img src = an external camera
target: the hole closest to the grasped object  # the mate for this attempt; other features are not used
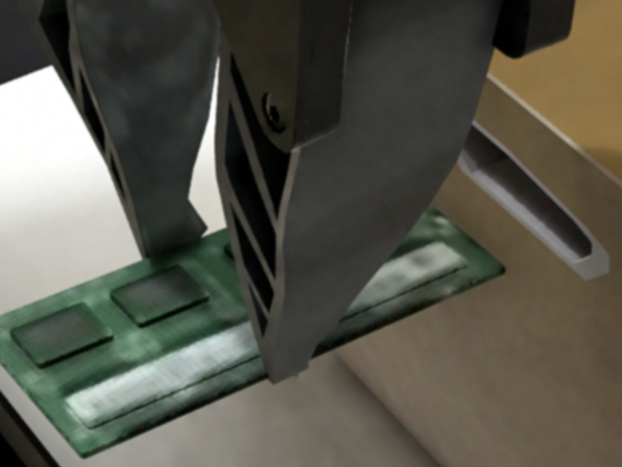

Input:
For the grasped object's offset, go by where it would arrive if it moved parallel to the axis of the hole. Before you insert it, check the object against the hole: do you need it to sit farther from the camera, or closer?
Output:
Closer

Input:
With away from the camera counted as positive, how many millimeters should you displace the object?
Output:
-4 mm

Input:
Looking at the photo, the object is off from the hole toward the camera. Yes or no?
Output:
No

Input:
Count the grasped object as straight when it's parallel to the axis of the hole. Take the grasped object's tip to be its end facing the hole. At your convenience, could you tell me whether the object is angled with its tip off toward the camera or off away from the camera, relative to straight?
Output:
Away

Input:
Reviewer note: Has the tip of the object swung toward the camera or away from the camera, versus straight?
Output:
The tip has swung 6.1° away from the camera.

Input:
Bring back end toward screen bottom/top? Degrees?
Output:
Toward screen bottom, 1.7°

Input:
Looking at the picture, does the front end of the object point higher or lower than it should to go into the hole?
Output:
lower

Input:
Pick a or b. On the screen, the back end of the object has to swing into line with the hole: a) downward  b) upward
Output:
a
